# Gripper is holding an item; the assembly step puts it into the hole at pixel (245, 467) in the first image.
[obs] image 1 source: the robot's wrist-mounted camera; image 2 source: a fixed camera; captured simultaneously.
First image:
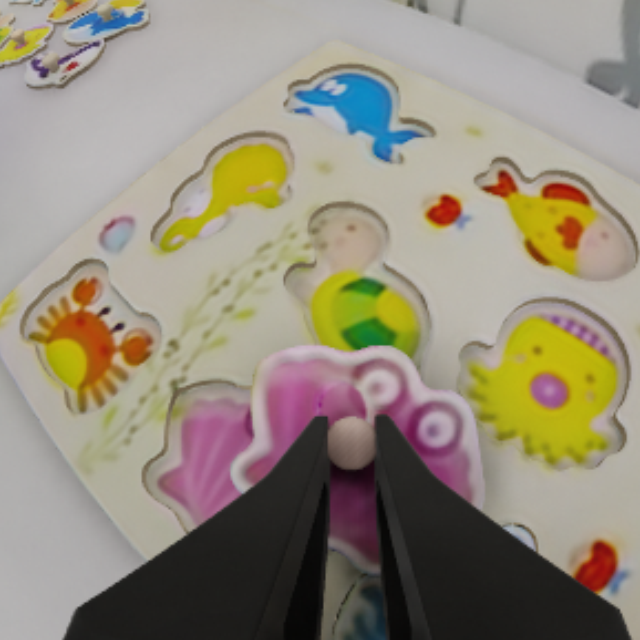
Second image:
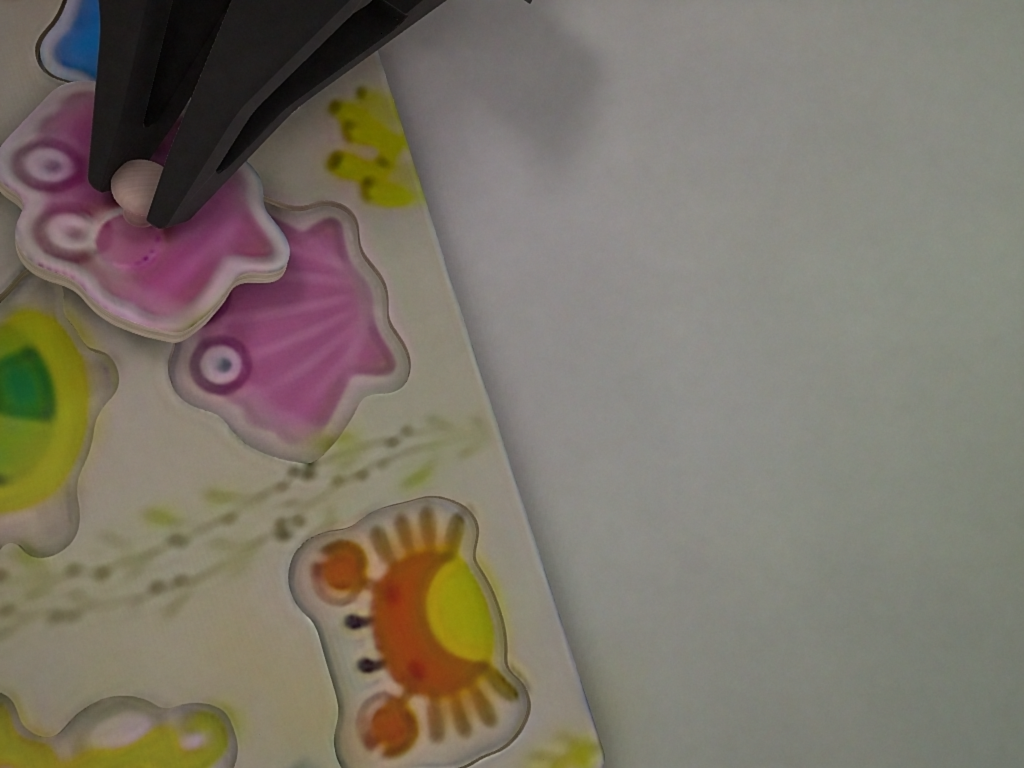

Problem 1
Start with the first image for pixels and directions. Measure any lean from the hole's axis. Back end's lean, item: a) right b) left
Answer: a

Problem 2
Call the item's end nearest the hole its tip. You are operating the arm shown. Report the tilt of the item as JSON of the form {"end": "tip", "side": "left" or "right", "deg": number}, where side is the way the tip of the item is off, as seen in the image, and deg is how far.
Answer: {"end": "tip", "side": "left", "deg": 3}

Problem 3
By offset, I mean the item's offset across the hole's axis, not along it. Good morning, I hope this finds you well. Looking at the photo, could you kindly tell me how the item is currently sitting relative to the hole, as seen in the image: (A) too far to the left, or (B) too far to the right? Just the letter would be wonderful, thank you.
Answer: B

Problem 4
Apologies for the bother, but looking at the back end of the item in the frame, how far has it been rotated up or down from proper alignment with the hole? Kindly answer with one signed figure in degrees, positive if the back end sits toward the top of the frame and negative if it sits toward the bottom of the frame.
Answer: -20°

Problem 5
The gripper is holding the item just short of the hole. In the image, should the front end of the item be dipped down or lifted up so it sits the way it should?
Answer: down
